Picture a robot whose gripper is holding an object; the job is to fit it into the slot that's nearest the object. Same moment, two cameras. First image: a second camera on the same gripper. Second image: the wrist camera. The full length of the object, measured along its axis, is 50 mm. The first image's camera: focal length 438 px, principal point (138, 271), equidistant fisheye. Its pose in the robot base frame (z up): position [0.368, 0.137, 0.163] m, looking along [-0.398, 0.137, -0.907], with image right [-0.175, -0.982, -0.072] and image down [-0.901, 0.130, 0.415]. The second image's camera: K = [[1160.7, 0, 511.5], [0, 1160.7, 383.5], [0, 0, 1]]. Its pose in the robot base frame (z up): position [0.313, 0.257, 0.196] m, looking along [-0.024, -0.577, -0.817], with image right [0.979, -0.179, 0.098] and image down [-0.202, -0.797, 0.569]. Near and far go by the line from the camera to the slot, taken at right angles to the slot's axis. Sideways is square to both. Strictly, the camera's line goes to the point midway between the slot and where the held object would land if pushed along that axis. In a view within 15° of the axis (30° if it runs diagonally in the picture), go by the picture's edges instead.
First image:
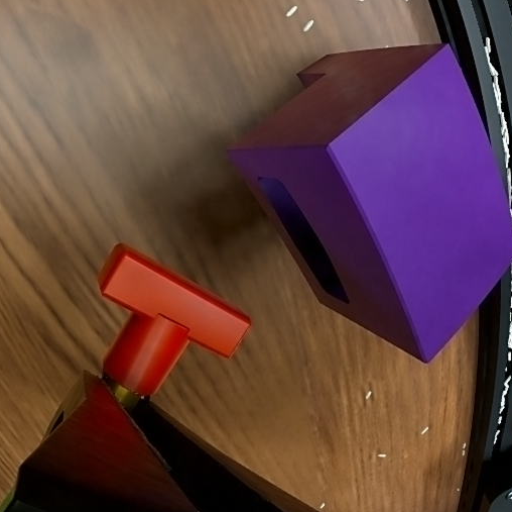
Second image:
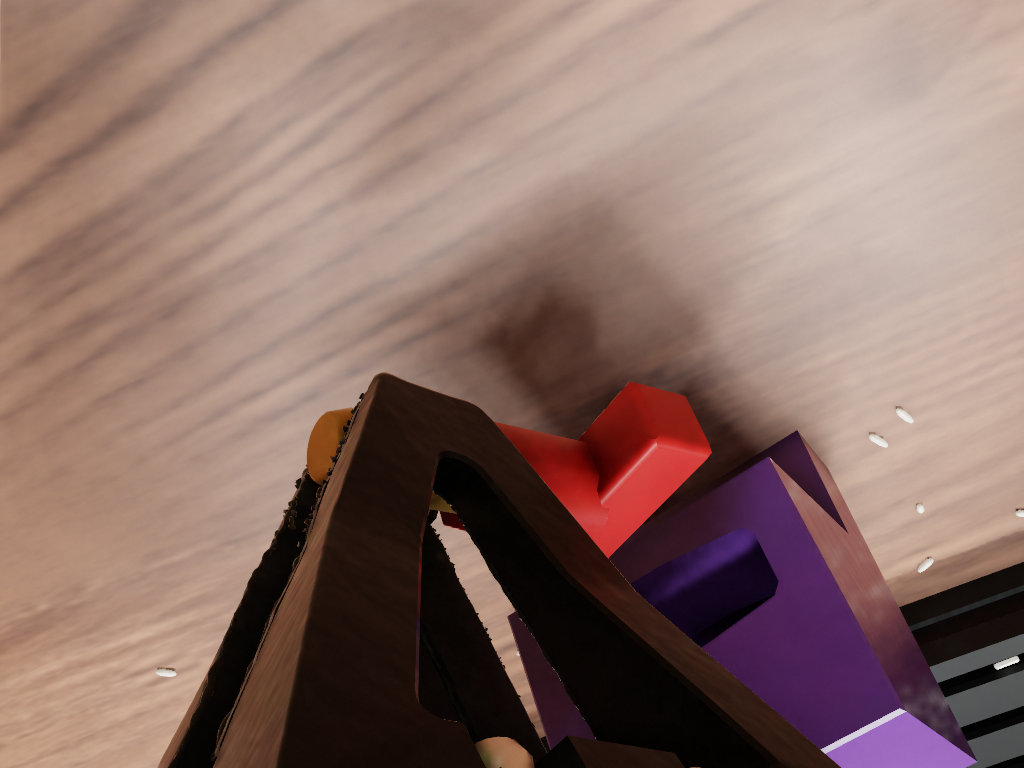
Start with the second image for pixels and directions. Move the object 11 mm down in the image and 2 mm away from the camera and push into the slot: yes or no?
No. Tilt the object's back end 18° up in the image and 12° toward the camera, pivoting on its leading end. Then make that move, and push it straight in.
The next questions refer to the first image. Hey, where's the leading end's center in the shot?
(188, 281)
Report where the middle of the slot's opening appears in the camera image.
(306, 242)
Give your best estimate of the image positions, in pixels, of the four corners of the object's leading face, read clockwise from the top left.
(117, 238), (238, 307), (256, 322), (124, 248)
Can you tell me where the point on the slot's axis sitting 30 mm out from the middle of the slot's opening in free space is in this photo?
(215, 318)
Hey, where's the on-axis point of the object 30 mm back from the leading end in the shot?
(126, 380)
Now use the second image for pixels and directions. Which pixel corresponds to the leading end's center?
(625, 503)
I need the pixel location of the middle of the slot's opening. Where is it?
(664, 614)
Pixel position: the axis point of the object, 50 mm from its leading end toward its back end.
(324, 446)
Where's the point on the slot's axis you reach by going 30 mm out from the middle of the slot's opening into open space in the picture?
(575, 560)
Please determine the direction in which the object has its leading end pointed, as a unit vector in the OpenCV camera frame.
[0.80, 0.20, 0.56]
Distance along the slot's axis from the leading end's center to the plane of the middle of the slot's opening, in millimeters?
30 mm
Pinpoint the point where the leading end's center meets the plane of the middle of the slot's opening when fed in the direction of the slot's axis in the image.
(708, 563)
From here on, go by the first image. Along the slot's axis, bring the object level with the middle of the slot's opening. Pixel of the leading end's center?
(278, 206)
